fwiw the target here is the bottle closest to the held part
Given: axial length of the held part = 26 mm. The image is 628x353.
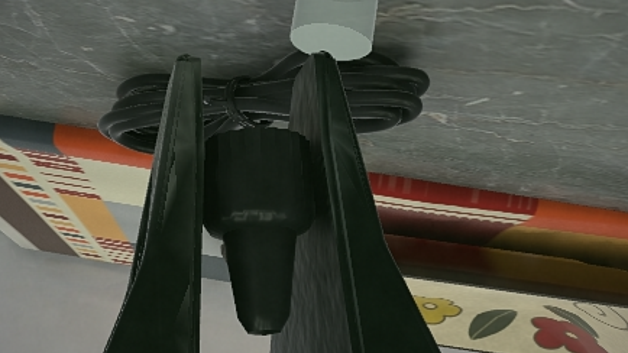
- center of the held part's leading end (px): [255, 146]
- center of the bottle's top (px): [330, 42]
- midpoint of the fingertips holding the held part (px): [241, 91]
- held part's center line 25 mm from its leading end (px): [264, 328]
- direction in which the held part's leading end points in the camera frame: [-0.06, -0.93, 0.36]
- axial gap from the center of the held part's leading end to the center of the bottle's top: 15.9 mm
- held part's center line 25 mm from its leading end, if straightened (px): [223, 327]
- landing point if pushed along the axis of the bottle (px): [273, 43]
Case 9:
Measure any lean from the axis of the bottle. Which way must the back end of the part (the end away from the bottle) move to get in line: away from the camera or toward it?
Away from the camera
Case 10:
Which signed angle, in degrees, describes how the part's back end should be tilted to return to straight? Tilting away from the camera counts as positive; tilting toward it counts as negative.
+2°
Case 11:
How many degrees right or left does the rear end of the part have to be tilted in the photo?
12° left.
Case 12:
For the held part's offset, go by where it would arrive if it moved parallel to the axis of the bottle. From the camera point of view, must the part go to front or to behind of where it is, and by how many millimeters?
To front, 3.4 mm
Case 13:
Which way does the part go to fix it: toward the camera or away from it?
Toward the camera, 3.4 mm.
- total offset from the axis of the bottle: 8.8 mm
